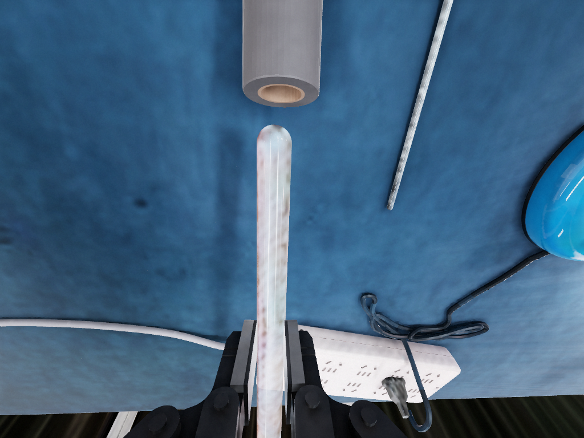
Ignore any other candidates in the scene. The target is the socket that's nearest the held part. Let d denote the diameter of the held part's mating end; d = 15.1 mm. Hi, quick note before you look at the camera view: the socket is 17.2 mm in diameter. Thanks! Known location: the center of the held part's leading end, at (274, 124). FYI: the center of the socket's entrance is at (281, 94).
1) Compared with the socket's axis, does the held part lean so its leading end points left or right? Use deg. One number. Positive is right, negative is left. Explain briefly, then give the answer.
Leading end at (274, 124)
50 mm back along its center line: (272, 235)
If it were straight, that would be at (272, 240)
The difference has a component of 0.4 px left
At about 2.15 px/mm, that's 0.4 / 2.15 = 0.2 mm
Its back end leans asin(0.2 / 50) = 0° that way
Answer: 0
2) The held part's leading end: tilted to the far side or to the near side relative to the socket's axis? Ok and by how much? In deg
9° to the near side
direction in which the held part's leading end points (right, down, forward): [0.04, -0.96, -0.26]
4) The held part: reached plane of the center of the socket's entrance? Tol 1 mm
no
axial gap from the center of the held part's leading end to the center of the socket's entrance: 12.3 mm
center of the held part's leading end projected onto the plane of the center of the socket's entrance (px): (275, 94)
